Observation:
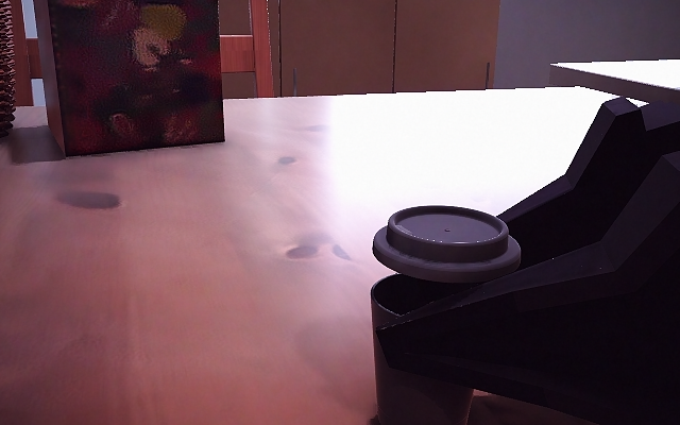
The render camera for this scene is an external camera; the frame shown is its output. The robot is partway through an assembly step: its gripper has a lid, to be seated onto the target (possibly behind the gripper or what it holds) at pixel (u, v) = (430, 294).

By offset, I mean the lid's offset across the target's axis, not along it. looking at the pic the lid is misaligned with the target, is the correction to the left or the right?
to the left
